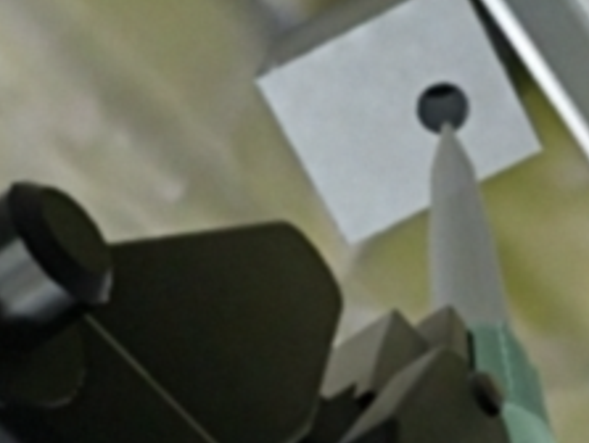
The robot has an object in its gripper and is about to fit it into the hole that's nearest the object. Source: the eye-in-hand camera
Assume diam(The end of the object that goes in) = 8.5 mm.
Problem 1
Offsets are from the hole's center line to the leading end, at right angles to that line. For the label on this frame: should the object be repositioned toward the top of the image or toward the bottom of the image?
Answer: Top

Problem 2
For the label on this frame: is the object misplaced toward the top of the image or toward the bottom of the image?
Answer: Bottom

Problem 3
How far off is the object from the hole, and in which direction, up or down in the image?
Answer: 3 mm down
